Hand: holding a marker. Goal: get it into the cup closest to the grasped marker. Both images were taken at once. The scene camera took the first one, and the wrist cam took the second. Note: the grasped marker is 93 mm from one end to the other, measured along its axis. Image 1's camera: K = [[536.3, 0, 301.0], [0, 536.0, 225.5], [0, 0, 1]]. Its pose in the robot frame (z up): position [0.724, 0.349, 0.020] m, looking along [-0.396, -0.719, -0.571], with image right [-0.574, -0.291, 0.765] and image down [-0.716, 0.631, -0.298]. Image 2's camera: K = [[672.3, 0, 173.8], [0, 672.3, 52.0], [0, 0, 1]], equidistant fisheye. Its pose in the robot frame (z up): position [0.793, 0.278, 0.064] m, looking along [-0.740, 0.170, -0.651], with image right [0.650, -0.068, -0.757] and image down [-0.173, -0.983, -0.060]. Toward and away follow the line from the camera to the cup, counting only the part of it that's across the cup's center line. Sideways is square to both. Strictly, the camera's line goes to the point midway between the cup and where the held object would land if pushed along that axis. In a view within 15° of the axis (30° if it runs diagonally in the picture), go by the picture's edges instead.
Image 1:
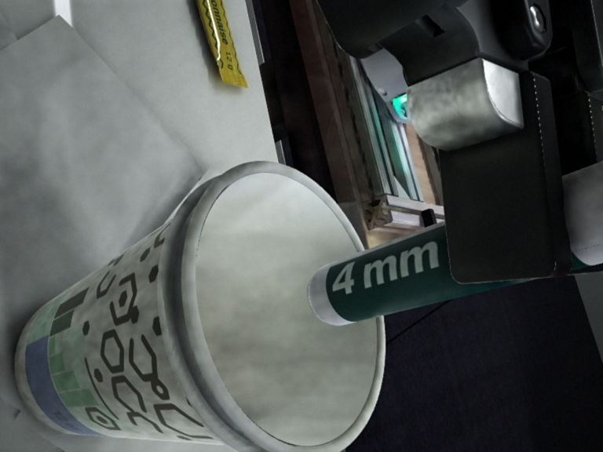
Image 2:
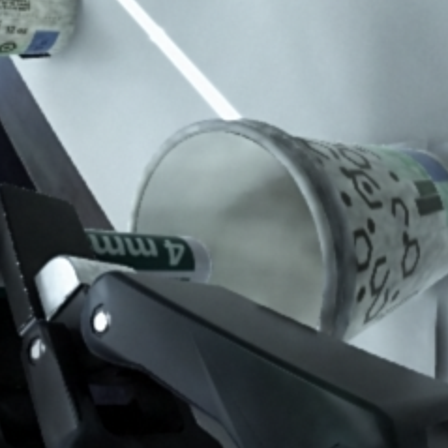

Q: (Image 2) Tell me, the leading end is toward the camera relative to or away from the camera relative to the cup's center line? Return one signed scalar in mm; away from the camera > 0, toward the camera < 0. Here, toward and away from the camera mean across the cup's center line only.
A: +1
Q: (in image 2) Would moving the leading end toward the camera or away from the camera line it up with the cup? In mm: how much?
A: Toward, 1 mm
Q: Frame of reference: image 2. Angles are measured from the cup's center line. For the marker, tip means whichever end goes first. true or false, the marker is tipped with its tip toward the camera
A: false
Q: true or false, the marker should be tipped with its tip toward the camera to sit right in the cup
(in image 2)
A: true
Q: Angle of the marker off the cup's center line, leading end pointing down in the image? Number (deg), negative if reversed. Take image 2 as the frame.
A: +7
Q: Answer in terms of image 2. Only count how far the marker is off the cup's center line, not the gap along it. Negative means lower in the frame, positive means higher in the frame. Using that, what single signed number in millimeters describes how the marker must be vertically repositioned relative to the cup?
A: -1 mm
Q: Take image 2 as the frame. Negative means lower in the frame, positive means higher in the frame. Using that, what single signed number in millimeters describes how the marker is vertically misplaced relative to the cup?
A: +1 mm
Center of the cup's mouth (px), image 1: (305, 300)
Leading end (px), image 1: (326, 297)
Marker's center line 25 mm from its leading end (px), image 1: (388, 278)
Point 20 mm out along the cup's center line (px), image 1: (360, 284)
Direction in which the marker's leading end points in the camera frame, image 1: [-0.61, 0.30, 0.73]
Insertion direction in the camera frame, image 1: [-0.77, 0.30, 0.57]
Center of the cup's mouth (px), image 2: (213, 263)
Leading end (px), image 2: (193, 266)
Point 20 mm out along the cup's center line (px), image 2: (163, 274)
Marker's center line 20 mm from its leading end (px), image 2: (147, 265)
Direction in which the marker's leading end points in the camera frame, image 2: [0.65, 0.24, 0.72]
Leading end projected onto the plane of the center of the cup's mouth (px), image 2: (211, 262)
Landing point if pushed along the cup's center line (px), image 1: (306, 302)
